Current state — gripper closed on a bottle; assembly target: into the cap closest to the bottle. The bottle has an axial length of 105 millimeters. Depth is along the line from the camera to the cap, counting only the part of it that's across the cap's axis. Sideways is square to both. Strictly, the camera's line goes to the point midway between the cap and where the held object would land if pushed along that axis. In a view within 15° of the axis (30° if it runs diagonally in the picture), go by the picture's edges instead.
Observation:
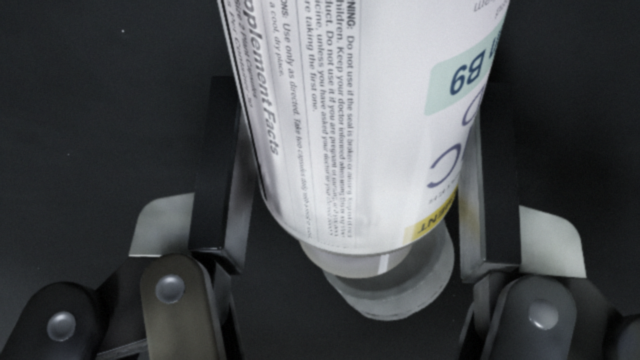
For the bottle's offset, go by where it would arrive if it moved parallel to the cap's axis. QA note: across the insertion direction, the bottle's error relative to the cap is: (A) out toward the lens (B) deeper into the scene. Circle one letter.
B
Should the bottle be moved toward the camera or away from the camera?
toward the camera
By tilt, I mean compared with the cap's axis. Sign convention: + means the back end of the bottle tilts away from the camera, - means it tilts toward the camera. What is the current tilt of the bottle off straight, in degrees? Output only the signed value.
-11
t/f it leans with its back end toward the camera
true
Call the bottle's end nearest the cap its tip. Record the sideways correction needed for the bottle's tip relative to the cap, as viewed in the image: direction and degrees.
Right, 17°
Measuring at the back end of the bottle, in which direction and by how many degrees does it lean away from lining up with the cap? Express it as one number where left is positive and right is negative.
-17°
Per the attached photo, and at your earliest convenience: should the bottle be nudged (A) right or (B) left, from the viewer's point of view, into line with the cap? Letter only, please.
A
